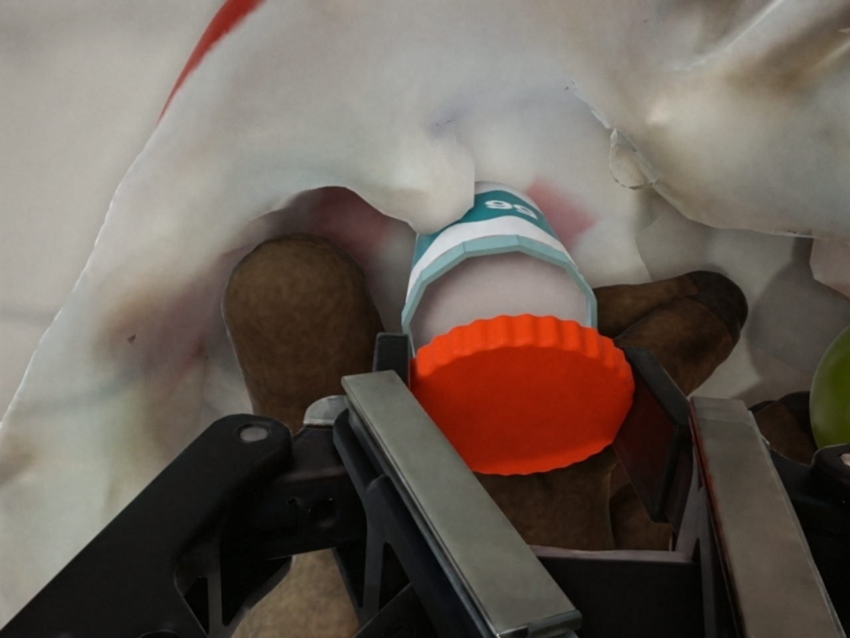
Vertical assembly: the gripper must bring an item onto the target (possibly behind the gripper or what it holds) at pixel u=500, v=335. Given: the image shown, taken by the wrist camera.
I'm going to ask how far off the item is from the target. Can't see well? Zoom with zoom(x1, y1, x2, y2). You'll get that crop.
zoom(340, 90, 730, 480)
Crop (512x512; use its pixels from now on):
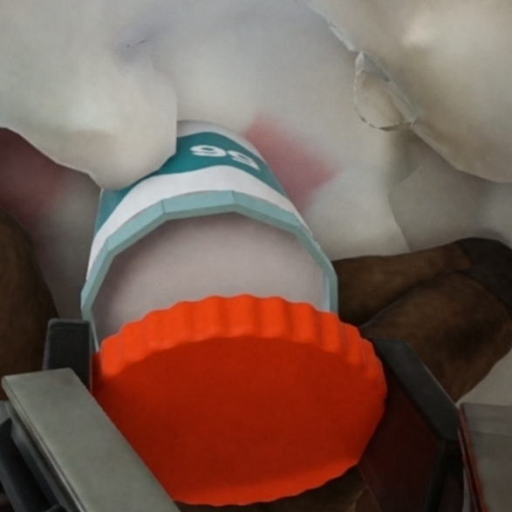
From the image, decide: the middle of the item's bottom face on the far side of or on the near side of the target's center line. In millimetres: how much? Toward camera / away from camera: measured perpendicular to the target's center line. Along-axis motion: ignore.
far side, 8.6 mm
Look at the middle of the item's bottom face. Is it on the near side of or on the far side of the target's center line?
far side
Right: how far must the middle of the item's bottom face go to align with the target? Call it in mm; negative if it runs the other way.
-0.4
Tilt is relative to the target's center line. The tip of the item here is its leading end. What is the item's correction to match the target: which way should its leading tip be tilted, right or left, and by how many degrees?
Left, 5 degrees
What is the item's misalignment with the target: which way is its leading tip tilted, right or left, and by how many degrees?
Right, 5 degrees
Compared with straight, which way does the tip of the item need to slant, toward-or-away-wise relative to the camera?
Away from the camera
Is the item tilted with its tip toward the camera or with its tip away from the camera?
It's tilted 17° with its tip toward the camera.
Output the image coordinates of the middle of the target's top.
[211, 322]
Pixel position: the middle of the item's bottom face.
[228, 392]
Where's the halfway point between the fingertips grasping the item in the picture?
[222, 372]
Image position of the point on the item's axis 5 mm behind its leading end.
[230, 416]
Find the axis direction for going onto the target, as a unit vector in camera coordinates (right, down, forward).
[-0.02, -0.51, 0.86]
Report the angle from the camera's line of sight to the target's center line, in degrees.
32 degrees
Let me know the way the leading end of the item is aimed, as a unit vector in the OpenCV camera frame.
[0.00, -0.75, 0.66]
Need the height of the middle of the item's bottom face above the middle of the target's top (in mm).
9.6 mm
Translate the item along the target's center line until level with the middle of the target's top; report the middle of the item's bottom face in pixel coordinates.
[221, 360]
